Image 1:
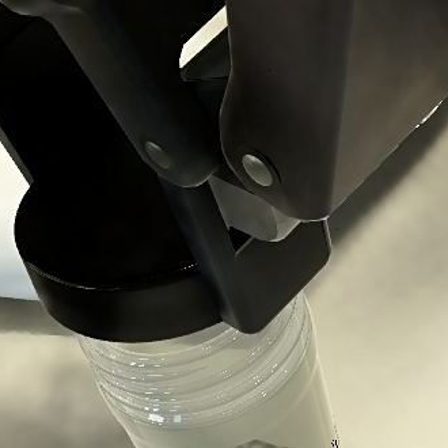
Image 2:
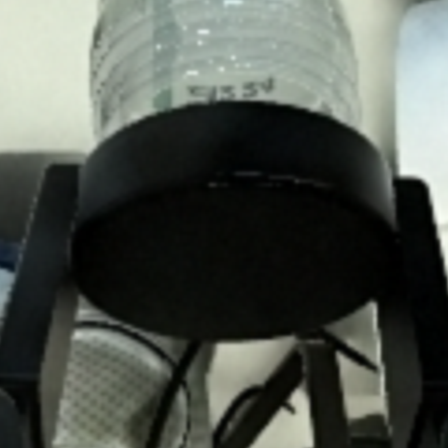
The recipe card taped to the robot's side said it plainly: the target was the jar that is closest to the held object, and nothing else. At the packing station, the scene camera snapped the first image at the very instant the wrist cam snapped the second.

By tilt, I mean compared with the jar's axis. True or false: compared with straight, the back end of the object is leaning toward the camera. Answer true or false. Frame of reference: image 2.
false

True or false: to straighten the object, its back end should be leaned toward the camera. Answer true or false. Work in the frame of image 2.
true

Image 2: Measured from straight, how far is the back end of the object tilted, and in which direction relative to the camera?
4°, away from the camera

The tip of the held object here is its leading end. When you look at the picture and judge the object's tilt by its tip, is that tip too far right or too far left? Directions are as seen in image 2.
The tip is too far right.

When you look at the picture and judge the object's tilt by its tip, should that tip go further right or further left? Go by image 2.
The tip should go further left.
